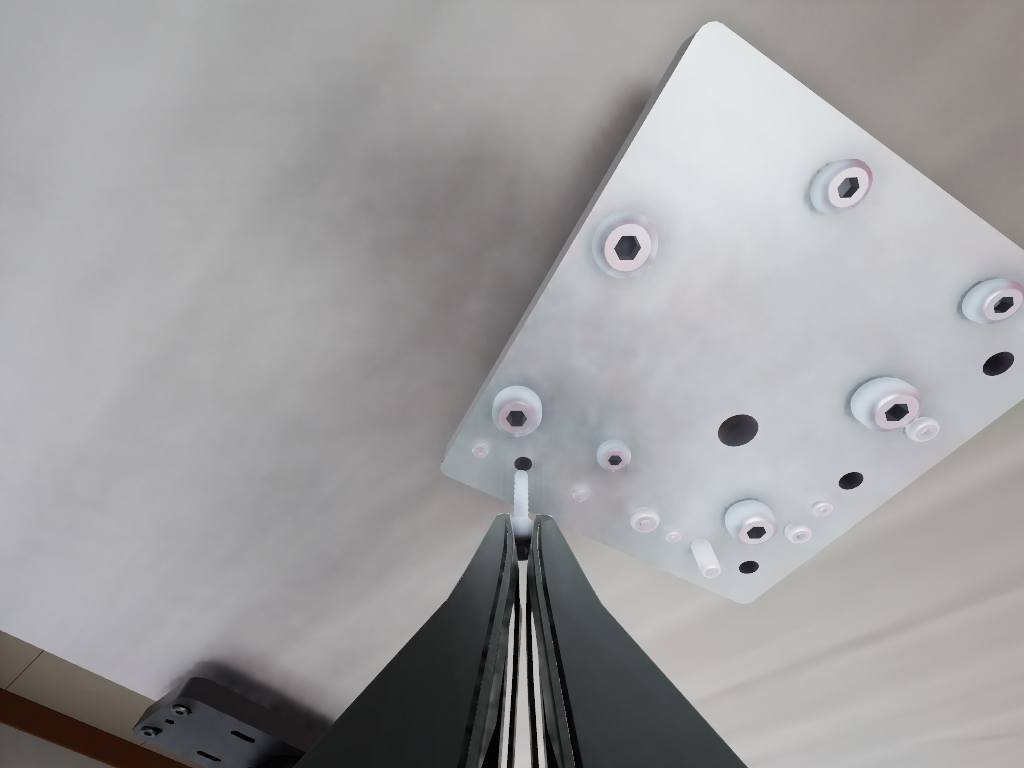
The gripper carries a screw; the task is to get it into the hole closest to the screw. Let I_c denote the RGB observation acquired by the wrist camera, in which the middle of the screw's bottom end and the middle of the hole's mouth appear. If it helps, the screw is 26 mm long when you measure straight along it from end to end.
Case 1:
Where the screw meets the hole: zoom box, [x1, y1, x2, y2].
[440, 420, 600, 580]
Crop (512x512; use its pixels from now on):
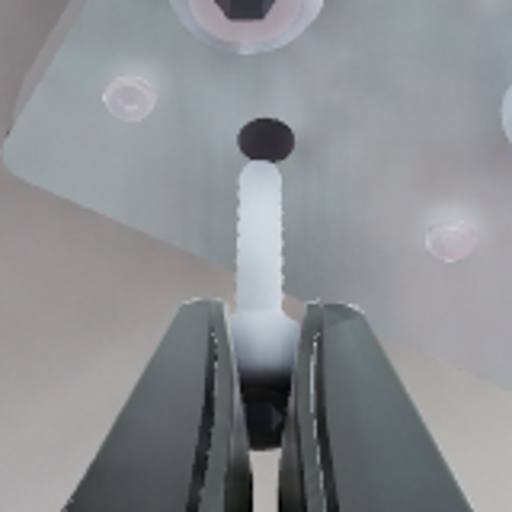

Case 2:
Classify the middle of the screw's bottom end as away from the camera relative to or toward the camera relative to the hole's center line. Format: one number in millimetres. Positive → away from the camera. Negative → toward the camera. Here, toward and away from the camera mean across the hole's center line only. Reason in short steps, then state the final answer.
Leading end at (260, 173), hole at (266, 141)
Gap along the axis ≈ 1.9 mm
Pushed straight in, it lands at (260, 159)
Its miss has a component of 19.0 px away from the camera
Scale that way ≈ 9.13 px/mm
Offset = 19.0 / 9.13 = 2.1 mm
=> +2.1

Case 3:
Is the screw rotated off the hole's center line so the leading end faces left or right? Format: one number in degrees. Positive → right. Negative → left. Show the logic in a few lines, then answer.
Leading end at (260, 173)
20 mm back along its center line: (258, 355)
If it were straight, that would be at (252, 353)
The difference has a component of 5.9 px right
At about 13.73 px/mm, that's 5.9 / 13.73 = 0.4 mm
Its back end leans asin(0.4 / 20) = 1° that way, so its leading end points left
=> -1
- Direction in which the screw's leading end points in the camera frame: [0.03, -0.47, 0.88]
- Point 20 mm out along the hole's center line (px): (259, 313)
